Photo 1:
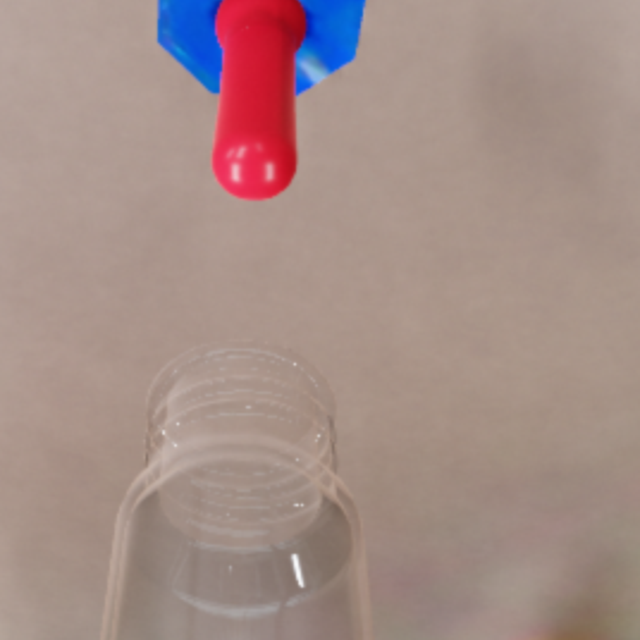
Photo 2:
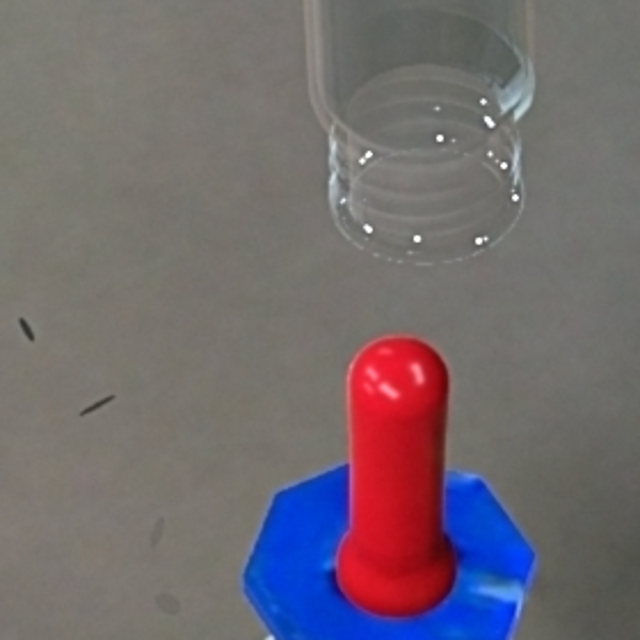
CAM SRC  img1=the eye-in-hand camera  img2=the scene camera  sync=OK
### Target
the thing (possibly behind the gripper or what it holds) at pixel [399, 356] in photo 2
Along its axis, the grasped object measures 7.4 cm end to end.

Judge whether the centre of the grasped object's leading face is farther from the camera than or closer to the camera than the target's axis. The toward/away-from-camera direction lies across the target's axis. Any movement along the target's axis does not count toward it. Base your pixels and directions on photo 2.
Closer

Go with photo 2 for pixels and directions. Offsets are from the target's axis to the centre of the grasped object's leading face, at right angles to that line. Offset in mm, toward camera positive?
5.4 mm

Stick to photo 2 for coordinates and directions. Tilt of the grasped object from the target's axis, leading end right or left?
Right

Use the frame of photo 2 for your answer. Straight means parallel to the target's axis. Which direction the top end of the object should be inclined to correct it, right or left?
It should be inclined to the right.

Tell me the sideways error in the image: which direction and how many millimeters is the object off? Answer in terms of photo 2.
Right, 3.1 mm

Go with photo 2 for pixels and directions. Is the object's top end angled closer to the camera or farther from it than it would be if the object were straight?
It's angled farther from the camera.

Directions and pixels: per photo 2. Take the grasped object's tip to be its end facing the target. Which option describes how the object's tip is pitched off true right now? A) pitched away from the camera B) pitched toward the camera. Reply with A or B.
B
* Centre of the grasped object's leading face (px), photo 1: [241, 405]
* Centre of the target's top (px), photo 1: [253, 183]
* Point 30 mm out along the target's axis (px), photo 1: [245, 344]
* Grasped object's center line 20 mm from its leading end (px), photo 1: [238, 544]
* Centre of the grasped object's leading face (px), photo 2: [426, 203]
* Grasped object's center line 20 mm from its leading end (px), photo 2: [421, 75]
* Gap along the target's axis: 34.4 mm
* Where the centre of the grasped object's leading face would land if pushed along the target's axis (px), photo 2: [423, 389]
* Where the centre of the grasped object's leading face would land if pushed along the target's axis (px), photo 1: [250, 214]
